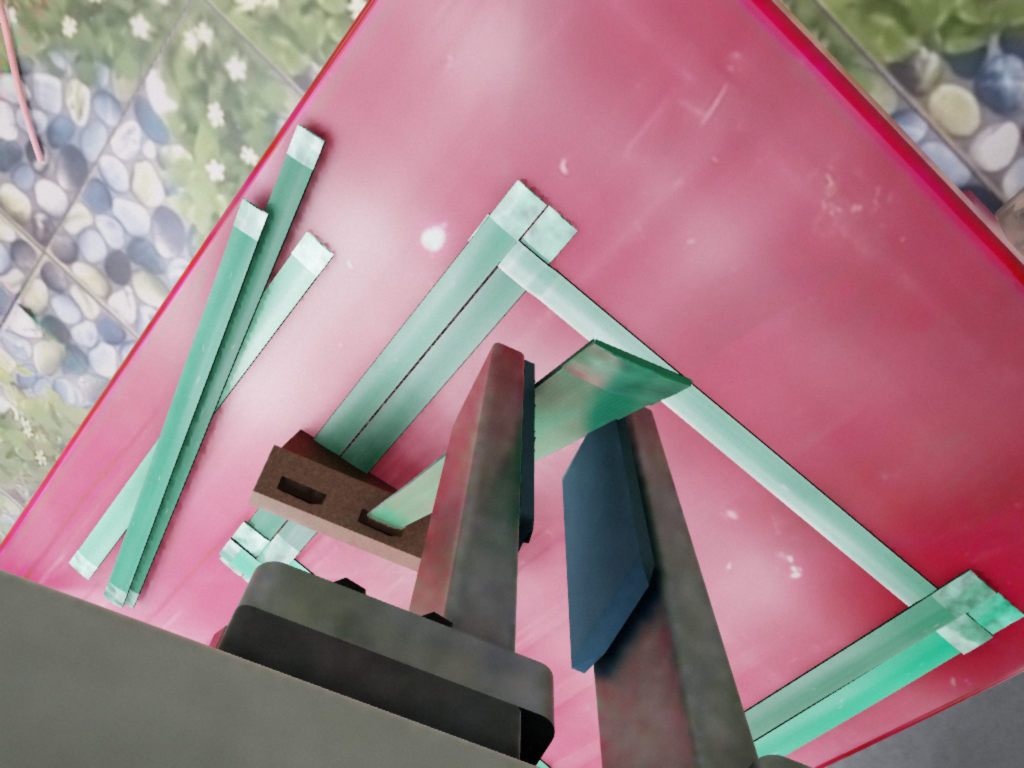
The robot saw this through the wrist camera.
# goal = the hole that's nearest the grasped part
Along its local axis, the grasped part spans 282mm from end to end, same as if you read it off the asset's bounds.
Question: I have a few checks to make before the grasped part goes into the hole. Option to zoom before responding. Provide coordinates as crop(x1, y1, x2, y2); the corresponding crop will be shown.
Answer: crop(320, 460, 440, 580)
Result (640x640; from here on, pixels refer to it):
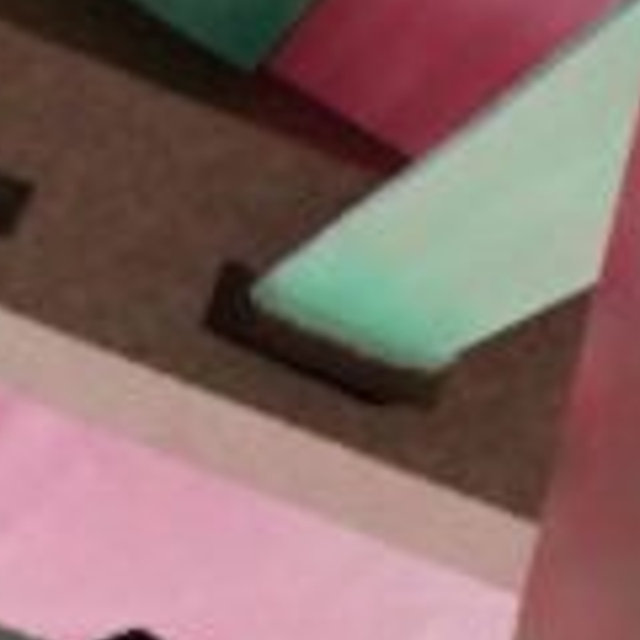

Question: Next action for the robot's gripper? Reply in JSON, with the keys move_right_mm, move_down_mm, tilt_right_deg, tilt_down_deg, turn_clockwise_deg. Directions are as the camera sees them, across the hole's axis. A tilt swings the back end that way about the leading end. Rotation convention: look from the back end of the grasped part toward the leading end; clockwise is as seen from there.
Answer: {"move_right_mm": 0.2, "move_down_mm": 0.1, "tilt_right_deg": 4, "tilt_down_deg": -4, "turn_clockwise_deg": 0}

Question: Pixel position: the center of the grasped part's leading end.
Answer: (340,331)

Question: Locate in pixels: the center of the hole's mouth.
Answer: (327,344)

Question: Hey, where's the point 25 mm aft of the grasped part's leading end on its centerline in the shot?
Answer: (383,305)

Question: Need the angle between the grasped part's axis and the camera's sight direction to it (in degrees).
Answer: 9

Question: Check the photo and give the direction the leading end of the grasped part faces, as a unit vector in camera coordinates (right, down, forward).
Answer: [-0.26, 0.22, 0.94]

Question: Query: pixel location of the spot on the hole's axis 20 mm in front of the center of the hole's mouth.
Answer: (376,309)

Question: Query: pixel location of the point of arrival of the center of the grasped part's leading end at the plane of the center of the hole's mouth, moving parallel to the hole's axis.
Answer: (325,342)
